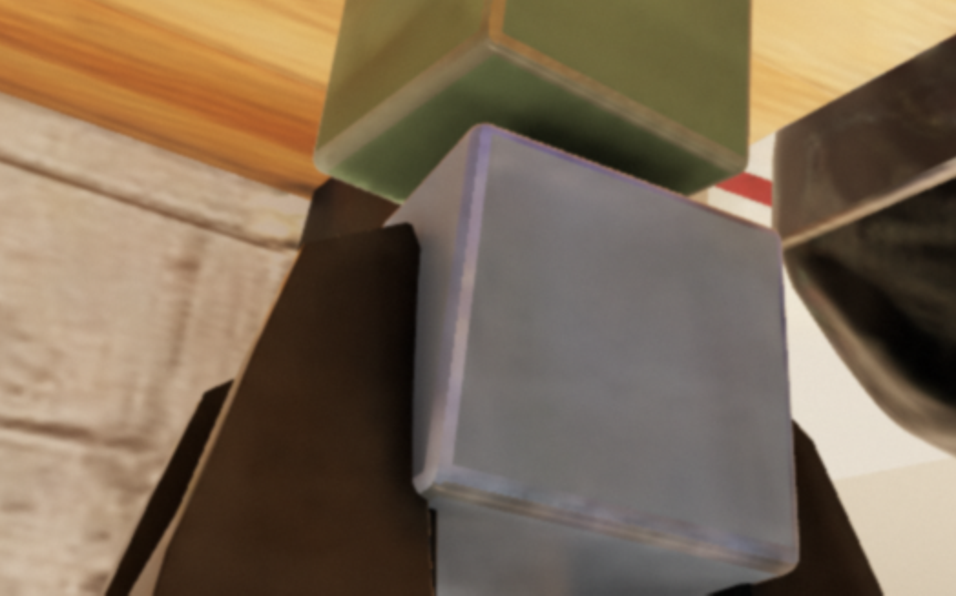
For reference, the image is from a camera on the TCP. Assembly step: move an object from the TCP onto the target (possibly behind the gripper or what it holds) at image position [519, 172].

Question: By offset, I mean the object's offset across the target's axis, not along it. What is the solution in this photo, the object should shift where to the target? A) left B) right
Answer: A
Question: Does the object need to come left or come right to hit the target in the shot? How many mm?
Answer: Left, 2.9 mm
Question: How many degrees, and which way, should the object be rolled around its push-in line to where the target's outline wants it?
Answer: 9° clockwise.
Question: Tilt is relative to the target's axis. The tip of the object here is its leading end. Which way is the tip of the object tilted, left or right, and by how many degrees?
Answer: Left, 4 degrees
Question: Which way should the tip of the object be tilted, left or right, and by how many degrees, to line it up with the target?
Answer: Right, 4 degrees
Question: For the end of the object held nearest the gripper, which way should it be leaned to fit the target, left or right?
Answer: left
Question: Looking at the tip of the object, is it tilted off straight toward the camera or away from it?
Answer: Away
